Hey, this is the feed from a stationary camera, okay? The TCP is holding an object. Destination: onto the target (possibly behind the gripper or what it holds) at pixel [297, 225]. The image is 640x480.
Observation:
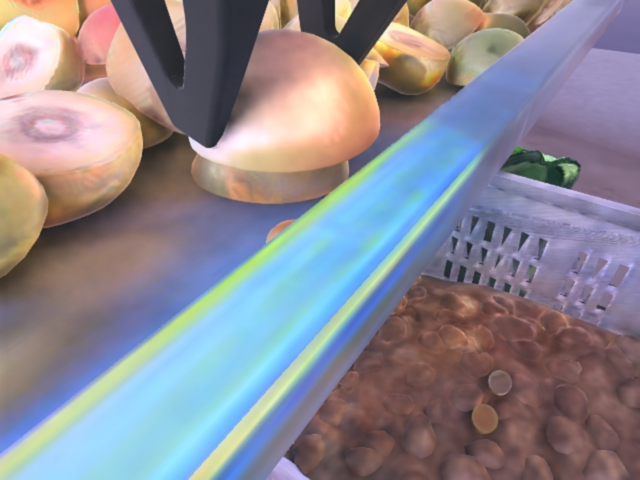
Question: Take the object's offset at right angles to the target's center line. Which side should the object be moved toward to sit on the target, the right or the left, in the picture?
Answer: right

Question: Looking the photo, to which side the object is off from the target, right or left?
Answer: Left

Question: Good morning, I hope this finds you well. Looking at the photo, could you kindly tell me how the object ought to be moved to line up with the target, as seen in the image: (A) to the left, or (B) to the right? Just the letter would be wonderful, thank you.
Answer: B
